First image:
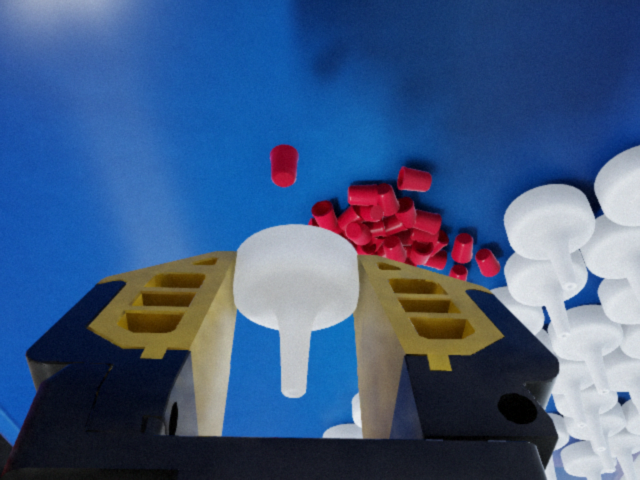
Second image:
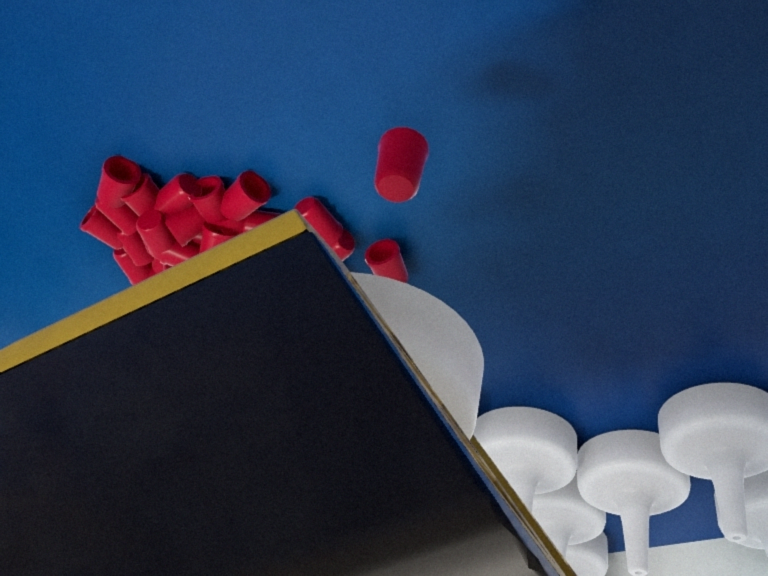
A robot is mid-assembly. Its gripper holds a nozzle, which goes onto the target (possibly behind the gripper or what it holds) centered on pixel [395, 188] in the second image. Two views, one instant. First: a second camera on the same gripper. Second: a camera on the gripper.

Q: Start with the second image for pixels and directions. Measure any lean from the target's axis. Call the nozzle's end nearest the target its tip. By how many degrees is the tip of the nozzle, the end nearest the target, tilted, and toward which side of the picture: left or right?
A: 3° to the right
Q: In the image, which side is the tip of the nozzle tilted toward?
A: Right
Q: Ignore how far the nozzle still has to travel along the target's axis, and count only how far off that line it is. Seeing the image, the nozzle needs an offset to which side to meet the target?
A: The left
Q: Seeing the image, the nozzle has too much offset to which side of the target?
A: The right
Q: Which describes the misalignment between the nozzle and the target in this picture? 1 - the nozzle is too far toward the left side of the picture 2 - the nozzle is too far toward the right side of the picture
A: 2
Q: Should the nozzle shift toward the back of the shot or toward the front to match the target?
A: Toward the front
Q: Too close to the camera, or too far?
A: Too far.
